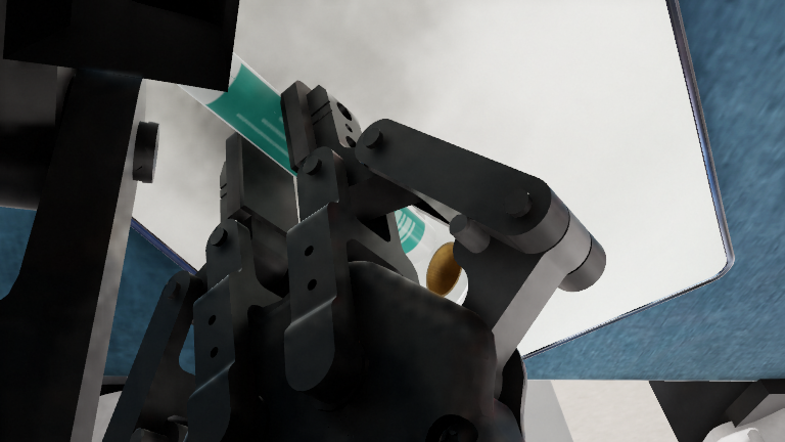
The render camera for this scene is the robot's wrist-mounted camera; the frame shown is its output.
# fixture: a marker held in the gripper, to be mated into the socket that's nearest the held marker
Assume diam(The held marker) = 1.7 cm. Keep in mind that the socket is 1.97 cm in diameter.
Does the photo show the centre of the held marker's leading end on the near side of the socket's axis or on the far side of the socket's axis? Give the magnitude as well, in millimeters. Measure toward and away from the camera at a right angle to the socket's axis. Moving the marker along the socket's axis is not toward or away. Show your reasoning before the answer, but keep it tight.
Leading end at (417, 244), socket at (443, 269)
Gap along the axis ≈ 11.2 mm
Pushed straight in, it lands at (441, 254)
Its miss has a component of 7.6 px to the far side
Scale that way ≈ 1.5 px/mm
Offset = 7.6 / 1.5 = 5.1 mm
Final answer: 5.1 mm to the far side
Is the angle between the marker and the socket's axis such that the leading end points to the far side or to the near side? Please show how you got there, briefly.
If it were straight, the marker would be seen about 59° from end-on
It's seen about 49° from end-on
Its rear end leans 59 - 49 = 10° to the near side, so its leading end points to the far side
Final answer: Far side
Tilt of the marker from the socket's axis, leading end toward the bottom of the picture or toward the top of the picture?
Down
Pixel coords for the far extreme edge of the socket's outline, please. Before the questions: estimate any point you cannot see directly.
(430, 264)
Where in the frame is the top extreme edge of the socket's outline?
(453, 244)
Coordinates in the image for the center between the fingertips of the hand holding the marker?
(287, 140)
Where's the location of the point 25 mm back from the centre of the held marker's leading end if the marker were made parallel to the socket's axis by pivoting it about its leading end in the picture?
(360, 223)
